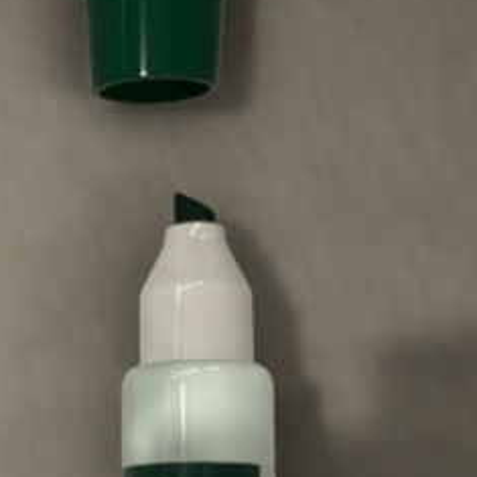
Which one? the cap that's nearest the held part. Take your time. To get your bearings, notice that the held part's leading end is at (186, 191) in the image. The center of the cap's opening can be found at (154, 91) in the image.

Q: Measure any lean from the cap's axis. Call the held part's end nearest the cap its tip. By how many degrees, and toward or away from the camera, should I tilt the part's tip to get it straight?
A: 8 degrees, toward the camera.
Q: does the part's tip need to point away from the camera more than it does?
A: no
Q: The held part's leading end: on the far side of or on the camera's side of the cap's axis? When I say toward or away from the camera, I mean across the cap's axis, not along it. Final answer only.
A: Camera's side
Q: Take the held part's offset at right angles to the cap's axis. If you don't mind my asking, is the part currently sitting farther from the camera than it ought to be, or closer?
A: closer
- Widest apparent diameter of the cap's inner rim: 110 px
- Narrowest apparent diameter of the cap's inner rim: 24 px
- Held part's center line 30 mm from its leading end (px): (189, 440)
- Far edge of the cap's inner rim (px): (155, 102)
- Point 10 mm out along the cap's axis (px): (154, 172)
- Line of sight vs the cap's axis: 78°
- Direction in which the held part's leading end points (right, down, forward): [0.01, -0.99, 0.13]
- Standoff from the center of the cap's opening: 13.2 mm
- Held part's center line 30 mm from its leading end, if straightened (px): (187, 442)
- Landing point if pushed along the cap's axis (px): (185, 81)
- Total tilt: 8°
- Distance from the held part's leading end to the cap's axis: 6.0 mm
